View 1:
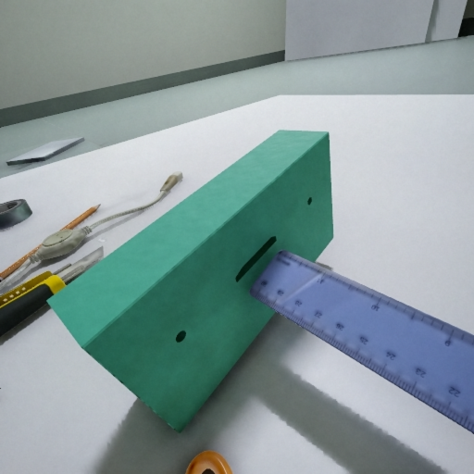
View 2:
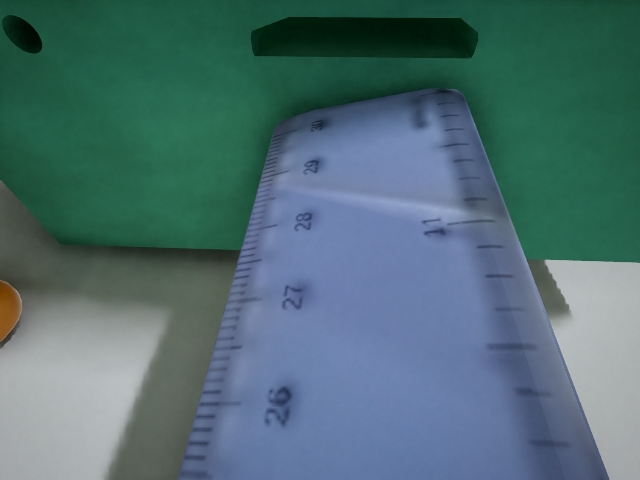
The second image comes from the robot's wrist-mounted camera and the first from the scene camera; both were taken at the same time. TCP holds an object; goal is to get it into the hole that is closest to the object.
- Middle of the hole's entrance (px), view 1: [256, 256]
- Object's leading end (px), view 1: [263, 270]
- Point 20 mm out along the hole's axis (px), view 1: [290, 270]
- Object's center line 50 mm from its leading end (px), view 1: [356, 319]
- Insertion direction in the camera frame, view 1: [-0.73, -0.27, 0.63]
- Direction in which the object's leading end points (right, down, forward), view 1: [-0.73, -0.35, 0.59]
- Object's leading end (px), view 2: [359, 104]
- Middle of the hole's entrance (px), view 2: [363, 38]
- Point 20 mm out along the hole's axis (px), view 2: [371, 97]
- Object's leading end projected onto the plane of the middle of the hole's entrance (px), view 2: [359, 98]
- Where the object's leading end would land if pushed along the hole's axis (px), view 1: [260, 268]
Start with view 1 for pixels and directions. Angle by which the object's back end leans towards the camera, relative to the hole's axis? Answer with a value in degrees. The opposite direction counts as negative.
-2.7
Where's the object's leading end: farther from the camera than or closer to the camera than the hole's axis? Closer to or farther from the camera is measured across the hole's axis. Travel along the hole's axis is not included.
Farther
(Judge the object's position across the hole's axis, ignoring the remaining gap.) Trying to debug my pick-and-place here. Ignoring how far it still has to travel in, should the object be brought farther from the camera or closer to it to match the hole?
Closer
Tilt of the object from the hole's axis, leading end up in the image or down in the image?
Up
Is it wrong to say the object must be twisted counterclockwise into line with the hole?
Yes
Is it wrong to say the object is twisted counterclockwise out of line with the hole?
No
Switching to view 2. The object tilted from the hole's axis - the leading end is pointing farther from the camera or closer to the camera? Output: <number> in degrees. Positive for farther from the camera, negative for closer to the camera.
-4.0
